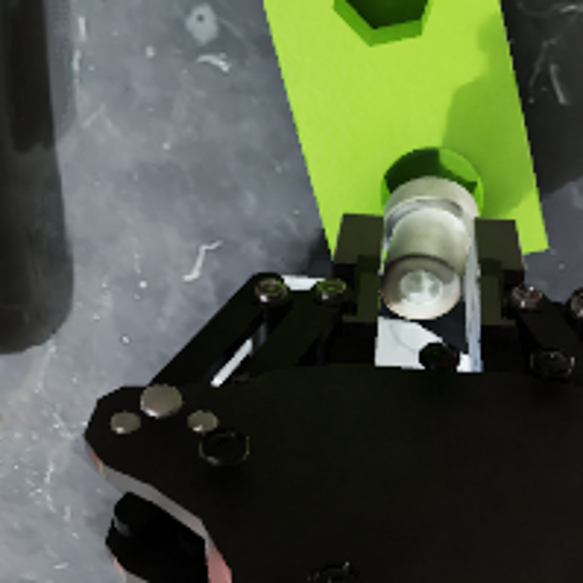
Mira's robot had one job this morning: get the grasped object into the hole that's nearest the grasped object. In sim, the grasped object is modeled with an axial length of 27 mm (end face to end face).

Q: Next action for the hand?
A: Swing the grasped object's rear end 10 degrees toward the camera, pivoting on its leading end. Move the grasped object 1.6 mm toward the camera. Then slide it straight in.

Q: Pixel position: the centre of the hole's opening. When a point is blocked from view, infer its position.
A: (432,197)

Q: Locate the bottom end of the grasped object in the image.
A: (431,216)

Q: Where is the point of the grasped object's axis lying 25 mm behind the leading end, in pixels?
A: (431,290)

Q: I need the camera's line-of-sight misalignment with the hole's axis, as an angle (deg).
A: 23 degrees

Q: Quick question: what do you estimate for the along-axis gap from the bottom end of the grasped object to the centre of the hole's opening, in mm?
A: 6.9 mm

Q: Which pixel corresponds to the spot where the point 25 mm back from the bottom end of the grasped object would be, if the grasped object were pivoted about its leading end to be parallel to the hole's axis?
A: (432,271)

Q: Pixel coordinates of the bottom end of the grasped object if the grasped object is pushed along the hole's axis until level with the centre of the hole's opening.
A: (431,204)

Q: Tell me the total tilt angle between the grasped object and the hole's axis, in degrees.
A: 10 degrees
